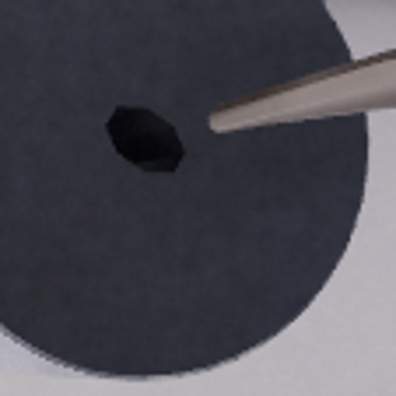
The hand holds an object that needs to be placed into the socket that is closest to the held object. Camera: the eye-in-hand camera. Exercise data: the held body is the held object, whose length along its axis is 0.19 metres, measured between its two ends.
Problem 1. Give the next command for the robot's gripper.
Swing the object's back end 9° to the left, pivoting on its leading end. Move the object 3 mm to the left and 1 mm toward the bottom of the picture. Then guide it straight in.

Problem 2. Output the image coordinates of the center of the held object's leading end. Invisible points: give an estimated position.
(221, 117)

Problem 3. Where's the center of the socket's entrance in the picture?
(145, 139)

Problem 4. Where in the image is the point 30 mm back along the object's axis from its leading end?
(375, 84)

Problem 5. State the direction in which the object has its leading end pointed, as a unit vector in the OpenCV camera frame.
[-0.41, 0.18, 0.89]

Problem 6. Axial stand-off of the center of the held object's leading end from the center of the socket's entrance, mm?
Unclear from nearly end-on: roughly 10 to 41 mm. A side view would help.

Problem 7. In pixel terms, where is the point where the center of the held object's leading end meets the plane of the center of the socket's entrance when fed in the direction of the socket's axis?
(179, 127)

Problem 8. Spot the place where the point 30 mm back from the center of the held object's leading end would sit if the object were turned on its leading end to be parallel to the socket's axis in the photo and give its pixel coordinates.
(322, 92)

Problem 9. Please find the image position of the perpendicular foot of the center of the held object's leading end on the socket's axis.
(185, 129)
